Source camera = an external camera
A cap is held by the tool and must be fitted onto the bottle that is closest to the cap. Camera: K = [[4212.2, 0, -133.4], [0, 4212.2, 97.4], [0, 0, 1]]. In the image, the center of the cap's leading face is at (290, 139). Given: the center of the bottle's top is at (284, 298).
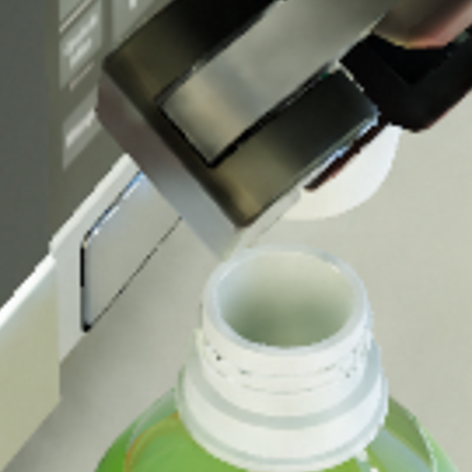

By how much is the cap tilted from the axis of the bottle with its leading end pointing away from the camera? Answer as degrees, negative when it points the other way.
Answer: 11
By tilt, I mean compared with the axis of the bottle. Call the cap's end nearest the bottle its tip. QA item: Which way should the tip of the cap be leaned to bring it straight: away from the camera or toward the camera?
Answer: The tip should be leaned 11° toward the camera.
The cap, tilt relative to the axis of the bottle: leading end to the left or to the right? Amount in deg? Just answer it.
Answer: 8 degrees left
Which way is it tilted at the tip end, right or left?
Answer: left
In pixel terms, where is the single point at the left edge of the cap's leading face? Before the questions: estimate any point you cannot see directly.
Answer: (188, 127)
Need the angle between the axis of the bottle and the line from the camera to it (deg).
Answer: 46
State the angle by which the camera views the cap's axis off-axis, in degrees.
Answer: 37
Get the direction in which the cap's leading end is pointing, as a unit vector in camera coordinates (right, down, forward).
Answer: [-0.09, 0.59, 0.80]
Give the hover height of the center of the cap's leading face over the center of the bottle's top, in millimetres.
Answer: 32.9
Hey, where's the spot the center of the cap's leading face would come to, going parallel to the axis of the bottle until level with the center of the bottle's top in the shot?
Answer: (285, 300)
